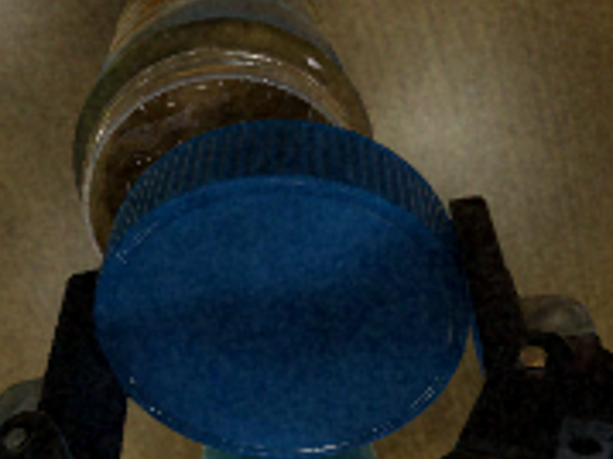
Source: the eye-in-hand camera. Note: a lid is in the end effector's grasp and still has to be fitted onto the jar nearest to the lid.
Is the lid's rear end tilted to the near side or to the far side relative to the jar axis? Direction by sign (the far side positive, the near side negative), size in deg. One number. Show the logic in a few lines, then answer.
If it were straight, the lid would be seen about 33° from end-on
It's seen about 38° from end-on
Its rear end leans 38 - 33 = 5° to the far side, so its leading end points to the near side
=> 5
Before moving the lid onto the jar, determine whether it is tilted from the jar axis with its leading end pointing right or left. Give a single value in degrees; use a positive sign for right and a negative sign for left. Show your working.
Leading end at x=282, y=276
10 mm back along its center line: x=281, y=307
If it were straight, that would be at x=287, y=303
The difference has a component of 5.7 px left
At about 5.12 px/mm, that's 5.7 / 5.12 = 1.1 mm
Its rear end leans asin(1.1 / 10) = 6° that way, so its leading end points right
=> 6
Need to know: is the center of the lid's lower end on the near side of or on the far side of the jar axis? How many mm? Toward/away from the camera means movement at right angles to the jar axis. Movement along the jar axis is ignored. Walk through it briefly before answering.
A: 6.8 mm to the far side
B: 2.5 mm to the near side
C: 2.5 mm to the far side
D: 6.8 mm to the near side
Leading end at x=282, y=276, jar at x=225, y=210
Gap along the axis ≈ 18.2 mm
Pushed straight on, it lands at x=276, y=232
Its miss has a component of 26.9 px to the far side
Scale that way ≈ 3.93 px/mm
Offset = 26.9 / 3.93 = 6.8 mm
=> A
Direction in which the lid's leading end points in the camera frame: [0.02, -0.54, 0.84]
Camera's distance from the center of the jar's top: 17.9 cm
